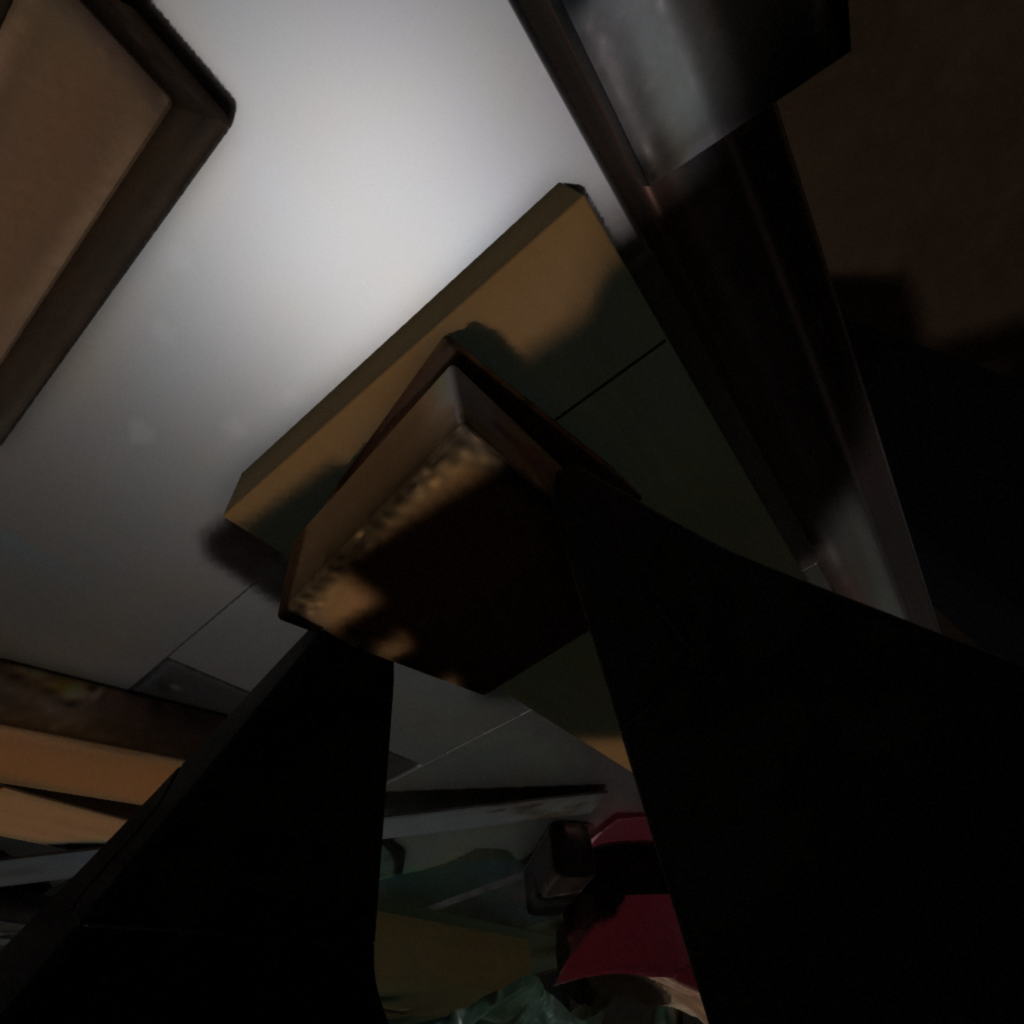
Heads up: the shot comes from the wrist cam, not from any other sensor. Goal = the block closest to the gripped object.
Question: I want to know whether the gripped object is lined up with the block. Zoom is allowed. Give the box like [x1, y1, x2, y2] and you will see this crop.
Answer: [80, 170, 690, 780]
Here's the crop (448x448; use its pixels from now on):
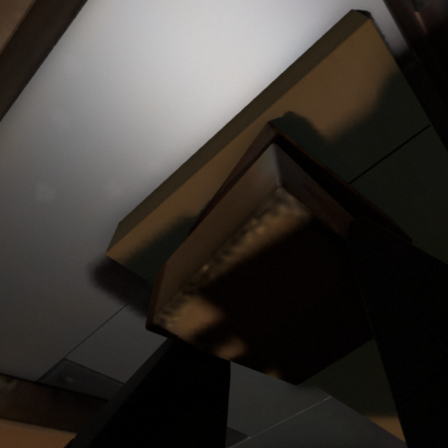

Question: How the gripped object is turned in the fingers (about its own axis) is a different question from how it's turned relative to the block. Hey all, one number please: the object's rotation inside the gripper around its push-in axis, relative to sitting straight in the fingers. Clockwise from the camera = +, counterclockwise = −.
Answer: -10°

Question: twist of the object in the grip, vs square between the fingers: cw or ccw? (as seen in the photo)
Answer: ccw

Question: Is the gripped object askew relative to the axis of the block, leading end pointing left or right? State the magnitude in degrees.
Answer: left, 1°

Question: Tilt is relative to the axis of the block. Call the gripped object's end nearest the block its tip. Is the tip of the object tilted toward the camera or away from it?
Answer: toward

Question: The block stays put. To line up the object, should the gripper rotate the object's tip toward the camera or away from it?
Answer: Rotate the tip 2° away from the camera.

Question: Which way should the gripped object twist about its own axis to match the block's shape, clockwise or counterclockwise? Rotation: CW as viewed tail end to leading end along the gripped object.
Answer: counterclockwise

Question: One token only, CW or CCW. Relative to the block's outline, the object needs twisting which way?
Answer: CCW

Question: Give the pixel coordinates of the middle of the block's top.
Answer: (297, 254)

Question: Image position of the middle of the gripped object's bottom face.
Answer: (282, 262)

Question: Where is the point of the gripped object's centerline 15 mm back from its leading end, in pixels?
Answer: (284, 304)

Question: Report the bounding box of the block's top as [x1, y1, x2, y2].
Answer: [176, 132, 415, 332]

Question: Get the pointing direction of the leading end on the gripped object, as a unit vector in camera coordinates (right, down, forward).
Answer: [-0.11, -0.61, 0.78]

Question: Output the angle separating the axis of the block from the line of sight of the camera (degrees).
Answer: 37°

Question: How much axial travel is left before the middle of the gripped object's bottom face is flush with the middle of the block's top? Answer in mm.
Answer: 3.9 mm

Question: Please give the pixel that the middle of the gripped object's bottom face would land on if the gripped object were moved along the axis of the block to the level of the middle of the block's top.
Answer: (282, 254)

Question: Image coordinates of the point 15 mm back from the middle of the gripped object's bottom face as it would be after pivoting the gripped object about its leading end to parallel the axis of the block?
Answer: (282, 303)
